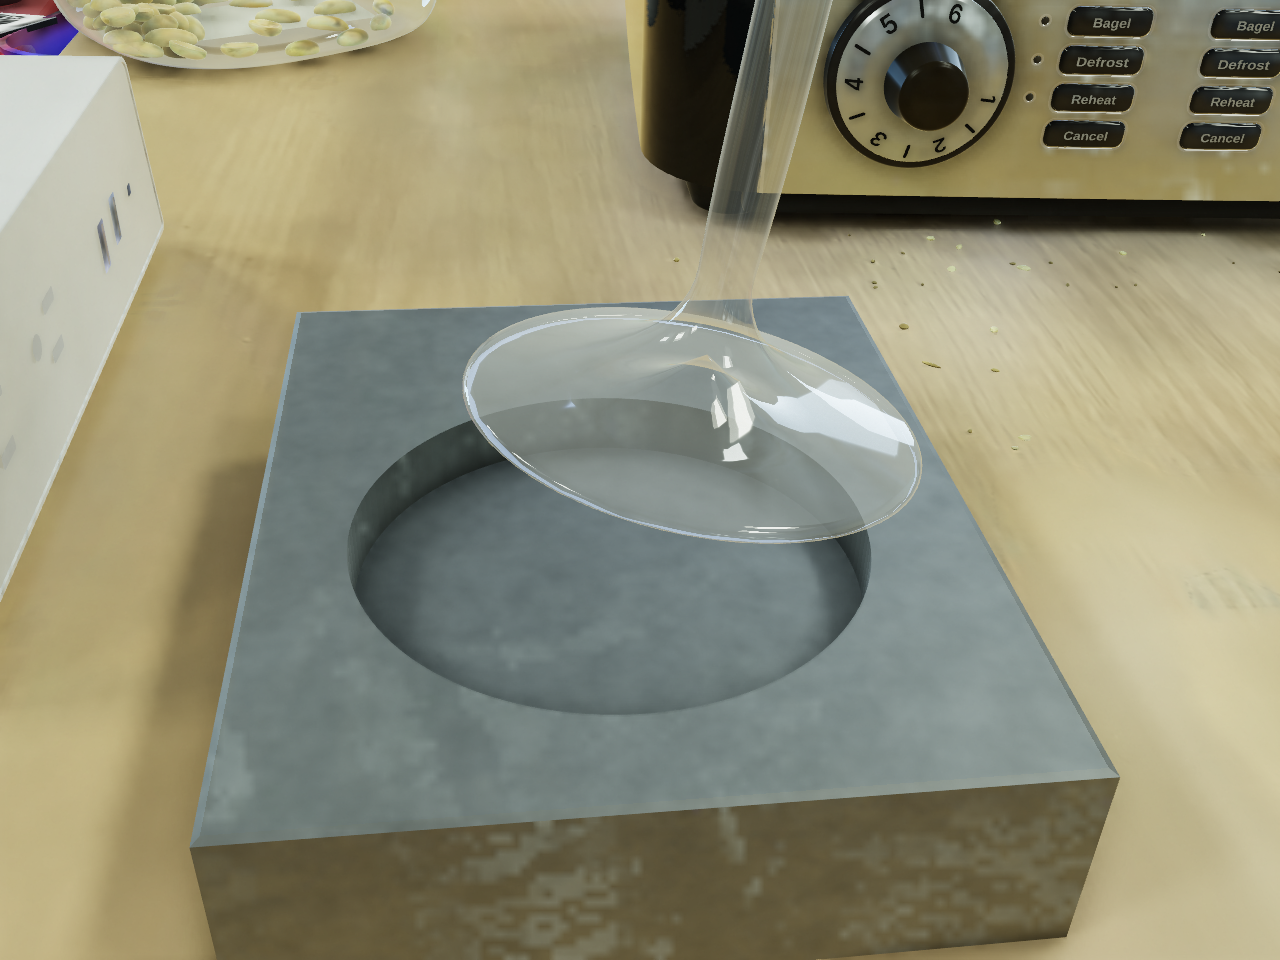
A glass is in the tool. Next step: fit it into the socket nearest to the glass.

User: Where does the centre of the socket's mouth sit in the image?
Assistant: [610, 530]
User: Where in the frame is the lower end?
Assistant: [693, 415]
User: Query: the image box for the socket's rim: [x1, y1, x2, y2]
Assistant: [346, 398, 871, 713]
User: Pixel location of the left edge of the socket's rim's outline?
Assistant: [352, 519]
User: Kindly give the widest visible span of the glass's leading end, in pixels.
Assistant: 466
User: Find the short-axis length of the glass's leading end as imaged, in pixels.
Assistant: 211
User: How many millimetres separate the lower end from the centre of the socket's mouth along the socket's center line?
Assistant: 6.5 mm
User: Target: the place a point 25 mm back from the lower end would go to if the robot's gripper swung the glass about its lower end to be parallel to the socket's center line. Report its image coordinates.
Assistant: [701, 284]
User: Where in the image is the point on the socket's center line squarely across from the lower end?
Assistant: [611, 497]
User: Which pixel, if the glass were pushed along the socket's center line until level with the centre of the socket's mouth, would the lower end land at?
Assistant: [691, 447]
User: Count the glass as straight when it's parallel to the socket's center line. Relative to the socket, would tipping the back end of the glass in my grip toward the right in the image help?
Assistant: No
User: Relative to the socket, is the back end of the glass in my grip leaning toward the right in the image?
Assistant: Yes
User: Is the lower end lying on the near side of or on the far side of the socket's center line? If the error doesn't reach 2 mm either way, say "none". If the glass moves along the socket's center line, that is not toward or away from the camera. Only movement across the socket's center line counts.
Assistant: far side
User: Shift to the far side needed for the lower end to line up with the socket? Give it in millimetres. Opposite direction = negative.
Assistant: -25.6
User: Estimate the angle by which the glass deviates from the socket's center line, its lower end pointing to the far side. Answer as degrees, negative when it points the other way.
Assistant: -4
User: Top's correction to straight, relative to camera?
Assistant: 4° toward the camera.
